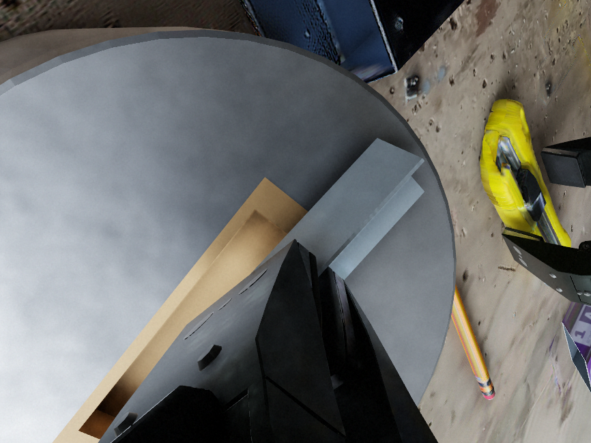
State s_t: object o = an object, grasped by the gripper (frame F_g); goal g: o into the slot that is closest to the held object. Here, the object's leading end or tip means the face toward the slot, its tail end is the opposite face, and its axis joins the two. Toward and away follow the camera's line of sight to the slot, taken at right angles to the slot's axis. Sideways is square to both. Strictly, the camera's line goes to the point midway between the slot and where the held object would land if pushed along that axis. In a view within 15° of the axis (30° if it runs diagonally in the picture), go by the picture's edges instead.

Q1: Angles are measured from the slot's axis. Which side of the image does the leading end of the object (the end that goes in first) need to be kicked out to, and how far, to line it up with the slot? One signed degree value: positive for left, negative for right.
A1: 2°

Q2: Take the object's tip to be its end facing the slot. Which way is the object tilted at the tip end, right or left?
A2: Right

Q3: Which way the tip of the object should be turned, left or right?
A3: It should be turned to the left.

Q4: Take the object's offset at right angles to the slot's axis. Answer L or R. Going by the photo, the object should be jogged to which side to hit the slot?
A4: L

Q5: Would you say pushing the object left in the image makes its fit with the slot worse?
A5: No

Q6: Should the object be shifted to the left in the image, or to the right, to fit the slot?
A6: It should be shifted to the left.

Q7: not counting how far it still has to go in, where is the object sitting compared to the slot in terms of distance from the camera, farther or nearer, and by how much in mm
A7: nearer, 2 mm

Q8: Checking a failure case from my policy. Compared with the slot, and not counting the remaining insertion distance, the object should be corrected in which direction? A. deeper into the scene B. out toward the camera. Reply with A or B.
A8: A

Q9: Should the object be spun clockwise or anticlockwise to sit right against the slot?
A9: anticlockwise

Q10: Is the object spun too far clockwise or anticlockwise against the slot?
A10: clockwise

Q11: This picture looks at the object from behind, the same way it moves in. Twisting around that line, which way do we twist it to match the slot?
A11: Counterclockwise.
